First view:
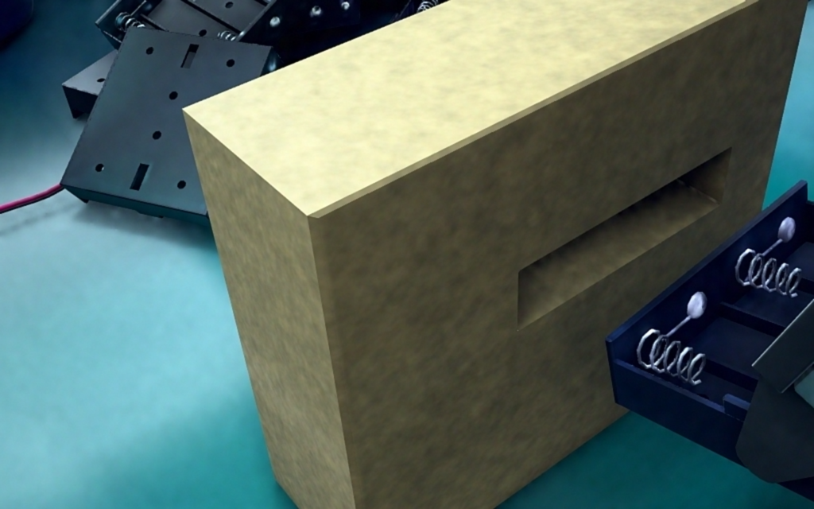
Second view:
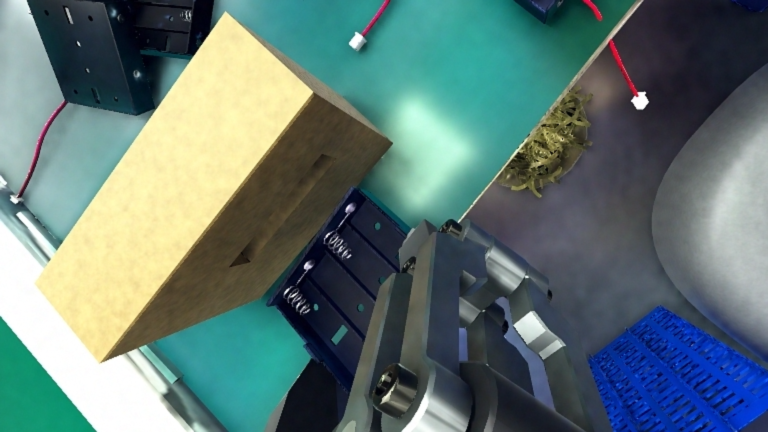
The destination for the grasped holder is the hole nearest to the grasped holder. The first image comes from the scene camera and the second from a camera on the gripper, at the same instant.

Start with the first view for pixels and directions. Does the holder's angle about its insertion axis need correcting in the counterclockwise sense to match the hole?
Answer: No.
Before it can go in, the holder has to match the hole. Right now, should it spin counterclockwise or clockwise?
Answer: clockwise
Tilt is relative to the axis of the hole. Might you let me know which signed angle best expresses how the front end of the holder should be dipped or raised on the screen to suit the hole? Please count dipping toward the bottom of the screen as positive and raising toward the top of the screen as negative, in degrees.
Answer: -11°
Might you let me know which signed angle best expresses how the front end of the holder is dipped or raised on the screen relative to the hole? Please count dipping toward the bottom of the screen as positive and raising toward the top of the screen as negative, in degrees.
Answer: +11°
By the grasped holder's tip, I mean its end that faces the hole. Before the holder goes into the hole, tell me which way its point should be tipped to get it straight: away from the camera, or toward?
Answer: Toward
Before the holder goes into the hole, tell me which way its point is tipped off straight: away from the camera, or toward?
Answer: Away
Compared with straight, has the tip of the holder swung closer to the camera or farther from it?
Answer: farther
